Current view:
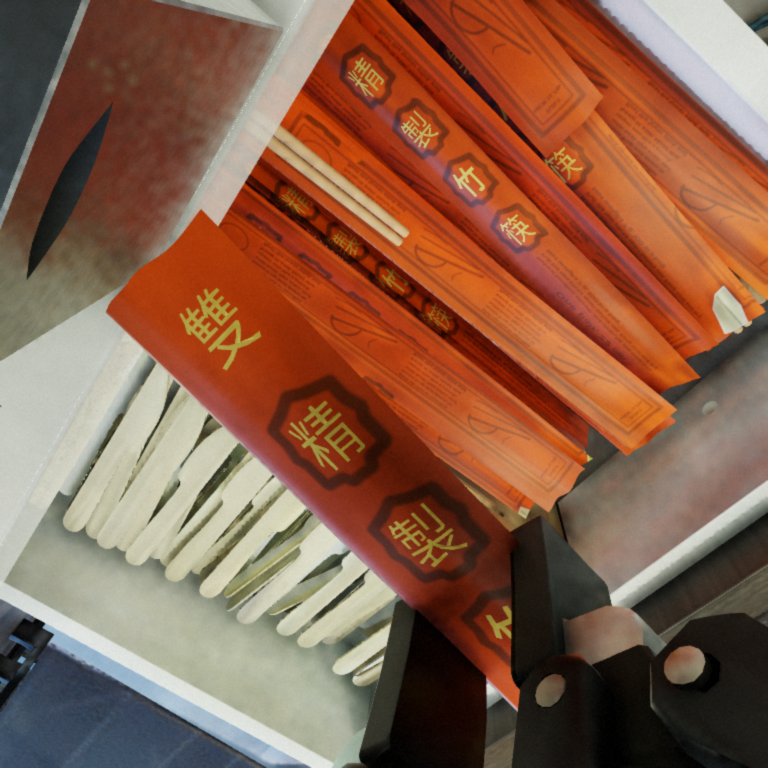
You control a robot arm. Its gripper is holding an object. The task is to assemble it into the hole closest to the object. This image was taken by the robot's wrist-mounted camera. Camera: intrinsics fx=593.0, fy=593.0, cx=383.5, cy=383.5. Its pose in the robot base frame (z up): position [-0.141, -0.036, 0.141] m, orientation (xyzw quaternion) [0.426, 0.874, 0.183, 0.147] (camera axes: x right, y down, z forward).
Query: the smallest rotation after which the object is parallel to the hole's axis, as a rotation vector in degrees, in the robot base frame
[-6, 0, 9]
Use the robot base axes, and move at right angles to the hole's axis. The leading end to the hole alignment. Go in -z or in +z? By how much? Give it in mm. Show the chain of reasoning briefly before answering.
Move down in the image ≈ -0.7 mm, along [0.88, 0.00, 0.47]
Move away from the camera ≈ -15.7 mm, along [0.47, 0.00, -0.88]
z: -0.7 × 0.47 + -15.7 × -0.88 = 13.5 mm
Final answer: +z, 13.5 mm
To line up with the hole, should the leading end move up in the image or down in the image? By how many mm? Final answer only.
up, 0.7 mm
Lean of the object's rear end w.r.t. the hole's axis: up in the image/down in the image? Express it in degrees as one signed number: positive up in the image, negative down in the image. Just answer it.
-11
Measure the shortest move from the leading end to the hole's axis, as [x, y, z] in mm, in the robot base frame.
[-8.0, 0.0, 13.6]
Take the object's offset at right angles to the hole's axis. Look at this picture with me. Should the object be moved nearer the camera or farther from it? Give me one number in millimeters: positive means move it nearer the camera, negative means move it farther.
+15.7 mm
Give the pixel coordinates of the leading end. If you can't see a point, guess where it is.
(148, 260)
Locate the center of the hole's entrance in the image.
(65, 197)
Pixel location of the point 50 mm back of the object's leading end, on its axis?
(350, 465)
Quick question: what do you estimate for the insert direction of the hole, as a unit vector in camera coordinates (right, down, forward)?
[-0.80, -0.57, -0.19]
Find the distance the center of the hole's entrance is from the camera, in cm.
9.8 cm
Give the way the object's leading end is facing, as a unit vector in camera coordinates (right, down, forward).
[-0.68, -0.72, -0.17]
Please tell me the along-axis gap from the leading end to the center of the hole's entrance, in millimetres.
10.1 mm
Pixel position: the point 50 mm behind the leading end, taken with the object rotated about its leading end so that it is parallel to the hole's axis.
(384, 425)
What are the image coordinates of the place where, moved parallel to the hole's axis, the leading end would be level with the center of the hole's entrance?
(94, 223)
